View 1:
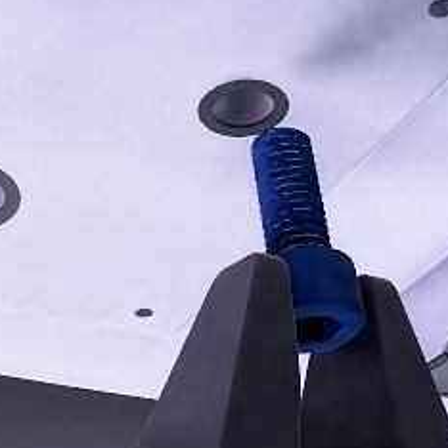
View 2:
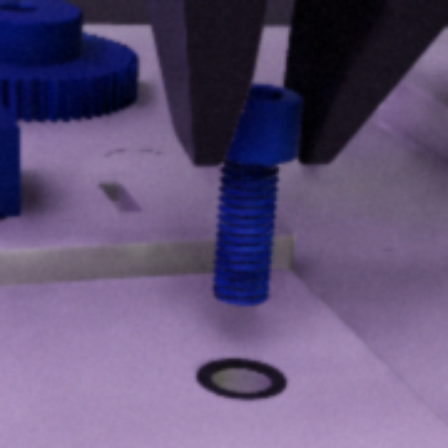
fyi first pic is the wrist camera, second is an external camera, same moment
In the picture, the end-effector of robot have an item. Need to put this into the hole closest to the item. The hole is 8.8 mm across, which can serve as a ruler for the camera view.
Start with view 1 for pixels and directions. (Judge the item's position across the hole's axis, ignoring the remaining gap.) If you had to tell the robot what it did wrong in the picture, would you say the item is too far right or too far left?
I'd say it's too far right.

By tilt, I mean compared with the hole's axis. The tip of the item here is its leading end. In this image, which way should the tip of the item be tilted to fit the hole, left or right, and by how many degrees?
Right, 2 degrees

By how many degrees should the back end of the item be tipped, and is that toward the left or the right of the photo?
2°, toward the left.

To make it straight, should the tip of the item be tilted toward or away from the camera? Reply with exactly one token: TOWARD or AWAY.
TOWARD

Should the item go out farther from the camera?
Yes

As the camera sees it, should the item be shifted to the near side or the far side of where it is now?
the far side

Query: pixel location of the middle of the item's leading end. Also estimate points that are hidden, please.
[280, 144]

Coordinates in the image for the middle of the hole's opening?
[243, 109]

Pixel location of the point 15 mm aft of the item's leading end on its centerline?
[296, 237]

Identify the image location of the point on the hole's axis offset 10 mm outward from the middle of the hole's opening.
[249, 165]

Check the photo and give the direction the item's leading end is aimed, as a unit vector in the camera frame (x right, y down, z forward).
[-0.13, -0.79, 0.60]

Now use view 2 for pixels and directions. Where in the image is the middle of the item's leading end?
[240, 295]

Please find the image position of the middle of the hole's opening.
[241, 378]

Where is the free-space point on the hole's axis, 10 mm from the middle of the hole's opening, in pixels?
[247, 313]

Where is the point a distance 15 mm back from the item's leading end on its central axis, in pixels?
[248, 191]

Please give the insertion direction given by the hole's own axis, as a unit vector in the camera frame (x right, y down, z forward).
[-0.09, 0.86, 0.51]

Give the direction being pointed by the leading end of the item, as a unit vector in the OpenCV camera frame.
[-0.08, 0.88, 0.47]

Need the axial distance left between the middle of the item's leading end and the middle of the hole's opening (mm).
10.1 mm

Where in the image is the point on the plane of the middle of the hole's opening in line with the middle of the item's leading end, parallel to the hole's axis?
[234, 359]

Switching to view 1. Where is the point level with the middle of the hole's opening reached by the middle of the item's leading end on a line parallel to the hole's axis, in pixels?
[272, 86]

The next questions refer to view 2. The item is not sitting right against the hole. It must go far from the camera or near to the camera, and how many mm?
Near to the camera, by 6.1 mm.

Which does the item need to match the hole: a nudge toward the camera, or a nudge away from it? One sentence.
It needs a nudge toward the camera.
